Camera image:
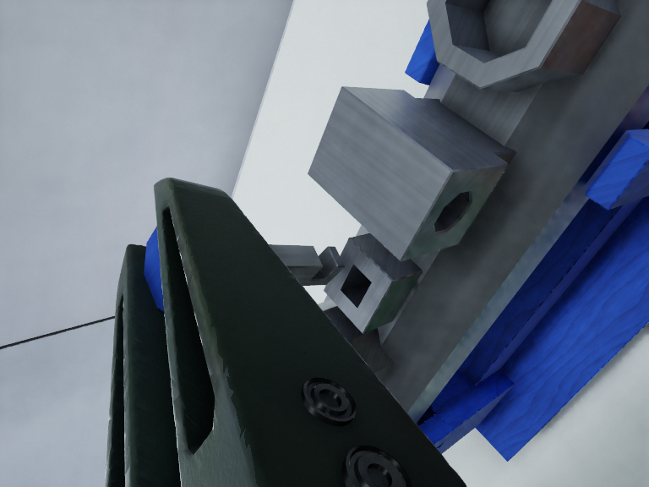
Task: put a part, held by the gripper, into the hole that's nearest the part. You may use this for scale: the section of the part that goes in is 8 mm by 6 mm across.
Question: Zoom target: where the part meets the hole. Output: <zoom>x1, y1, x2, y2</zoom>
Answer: <zoom>250, 180, 400, 330</zoom>
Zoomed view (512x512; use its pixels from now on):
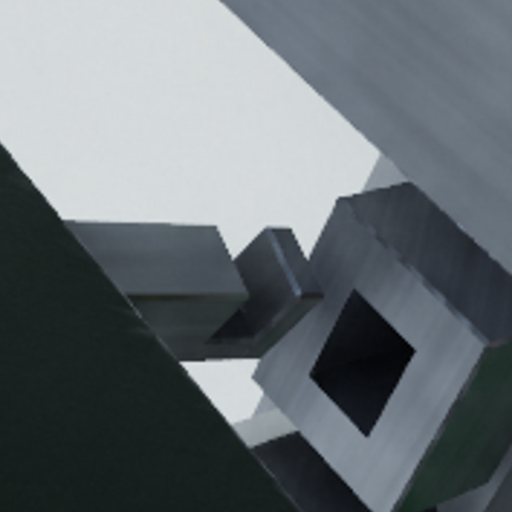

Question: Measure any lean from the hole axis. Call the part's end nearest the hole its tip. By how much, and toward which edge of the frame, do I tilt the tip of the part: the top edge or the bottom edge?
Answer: 11° toward the top edge

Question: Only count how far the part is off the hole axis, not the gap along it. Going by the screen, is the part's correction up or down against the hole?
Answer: The correction is down on the screen.

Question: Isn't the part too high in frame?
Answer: Yes

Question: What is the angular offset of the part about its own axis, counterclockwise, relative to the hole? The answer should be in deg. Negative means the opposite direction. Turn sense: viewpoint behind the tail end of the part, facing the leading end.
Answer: -15

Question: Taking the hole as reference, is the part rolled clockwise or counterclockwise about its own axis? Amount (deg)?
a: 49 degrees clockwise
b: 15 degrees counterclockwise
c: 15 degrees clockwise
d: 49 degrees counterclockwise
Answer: c

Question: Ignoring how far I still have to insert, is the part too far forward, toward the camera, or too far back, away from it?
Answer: It's too far back.

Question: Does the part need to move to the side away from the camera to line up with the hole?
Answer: No

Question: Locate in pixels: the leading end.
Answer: (276, 293)

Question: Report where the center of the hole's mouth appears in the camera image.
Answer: (360, 363)

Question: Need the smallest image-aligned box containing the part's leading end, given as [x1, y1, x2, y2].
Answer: [228, 224, 328, 361]

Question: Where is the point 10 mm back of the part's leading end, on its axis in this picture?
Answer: (165, 293)

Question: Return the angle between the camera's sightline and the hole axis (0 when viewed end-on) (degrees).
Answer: 45

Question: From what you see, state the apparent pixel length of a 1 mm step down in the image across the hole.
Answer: 14.3

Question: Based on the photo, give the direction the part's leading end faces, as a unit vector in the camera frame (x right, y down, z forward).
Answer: [0.73, 0.03, 0.68]

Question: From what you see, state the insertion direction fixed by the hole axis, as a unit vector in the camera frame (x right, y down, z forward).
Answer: [0.71, -0.17, 0.68]

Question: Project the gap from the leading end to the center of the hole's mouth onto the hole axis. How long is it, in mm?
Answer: 5.0 mm

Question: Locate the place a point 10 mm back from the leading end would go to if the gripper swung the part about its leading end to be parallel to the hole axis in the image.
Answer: (168, 323)

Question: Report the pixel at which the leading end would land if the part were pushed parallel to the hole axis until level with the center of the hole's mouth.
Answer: (326, 279)

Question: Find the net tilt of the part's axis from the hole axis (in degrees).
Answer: 11
